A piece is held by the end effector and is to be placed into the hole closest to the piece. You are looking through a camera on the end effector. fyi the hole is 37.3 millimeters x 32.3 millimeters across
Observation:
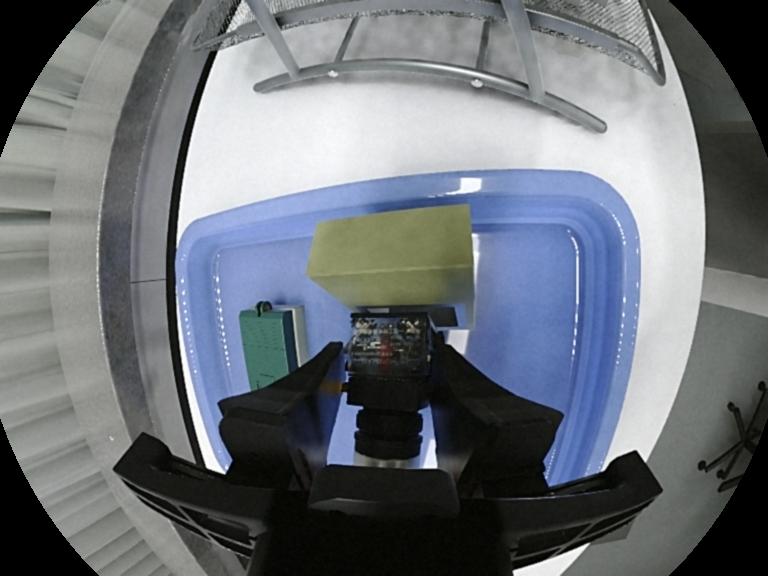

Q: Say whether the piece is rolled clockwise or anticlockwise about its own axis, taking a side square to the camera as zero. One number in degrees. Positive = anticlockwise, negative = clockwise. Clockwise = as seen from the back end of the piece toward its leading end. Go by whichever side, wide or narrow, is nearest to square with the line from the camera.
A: 15
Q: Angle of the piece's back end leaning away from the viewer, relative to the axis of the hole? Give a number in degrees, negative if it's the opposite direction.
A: 1
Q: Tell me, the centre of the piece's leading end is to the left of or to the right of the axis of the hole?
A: left
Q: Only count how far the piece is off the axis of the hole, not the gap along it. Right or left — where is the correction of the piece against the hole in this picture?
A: Right
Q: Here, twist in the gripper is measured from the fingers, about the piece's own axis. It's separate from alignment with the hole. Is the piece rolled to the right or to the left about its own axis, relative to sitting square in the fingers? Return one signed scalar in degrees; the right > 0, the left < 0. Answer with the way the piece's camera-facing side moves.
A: -15
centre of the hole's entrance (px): (416, 318)
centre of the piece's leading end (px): (396, 321)
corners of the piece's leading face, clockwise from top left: (350, 312), (427, 311), (436, 328), (373, 328)
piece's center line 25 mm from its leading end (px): (393, 375)
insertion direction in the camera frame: [0.08, -0.93, 0.37]
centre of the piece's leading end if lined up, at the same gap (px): (416, 322)
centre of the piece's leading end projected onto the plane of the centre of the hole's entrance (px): (396, 317)
